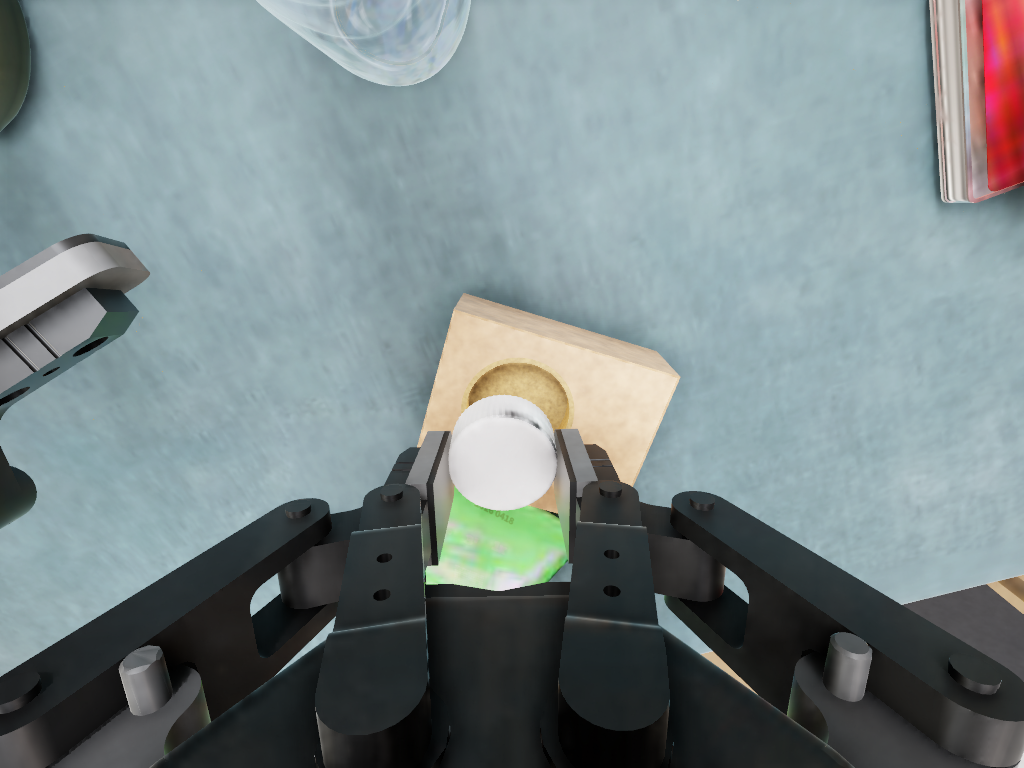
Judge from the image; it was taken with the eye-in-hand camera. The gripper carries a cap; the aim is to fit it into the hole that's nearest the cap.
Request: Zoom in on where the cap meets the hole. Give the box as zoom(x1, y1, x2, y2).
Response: zoom(400, 310, 610, 520)
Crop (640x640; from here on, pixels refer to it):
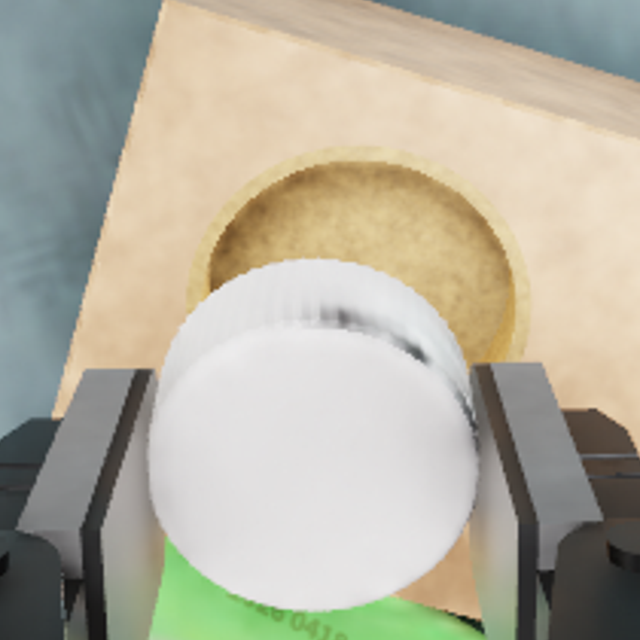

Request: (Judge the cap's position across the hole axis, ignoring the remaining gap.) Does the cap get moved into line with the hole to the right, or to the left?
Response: right

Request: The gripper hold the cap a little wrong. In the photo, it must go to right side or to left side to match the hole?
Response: Right side

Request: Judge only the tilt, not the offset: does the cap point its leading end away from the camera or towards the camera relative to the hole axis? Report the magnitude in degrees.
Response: Towards, 3 deg

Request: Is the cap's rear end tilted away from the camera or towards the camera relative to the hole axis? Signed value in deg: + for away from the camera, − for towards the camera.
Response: 3

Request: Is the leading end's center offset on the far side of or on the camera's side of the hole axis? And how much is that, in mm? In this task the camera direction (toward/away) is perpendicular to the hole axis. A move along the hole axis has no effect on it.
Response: Camera's side, 1.6 mm
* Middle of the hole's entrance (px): (358,310)
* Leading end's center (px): (315,394)
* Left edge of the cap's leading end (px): (160,390)
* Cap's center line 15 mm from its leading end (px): (314,471)
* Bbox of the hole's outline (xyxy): [201, 161, 515, 451]
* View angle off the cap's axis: 29 deg
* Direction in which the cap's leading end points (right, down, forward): [-0.01, -0.39, 0.92]
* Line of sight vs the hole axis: 22 deg
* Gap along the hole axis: 26.7 mm
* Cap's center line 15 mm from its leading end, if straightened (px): (310,463)
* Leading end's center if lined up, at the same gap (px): (358,409)
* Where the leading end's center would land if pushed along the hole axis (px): (321,297)
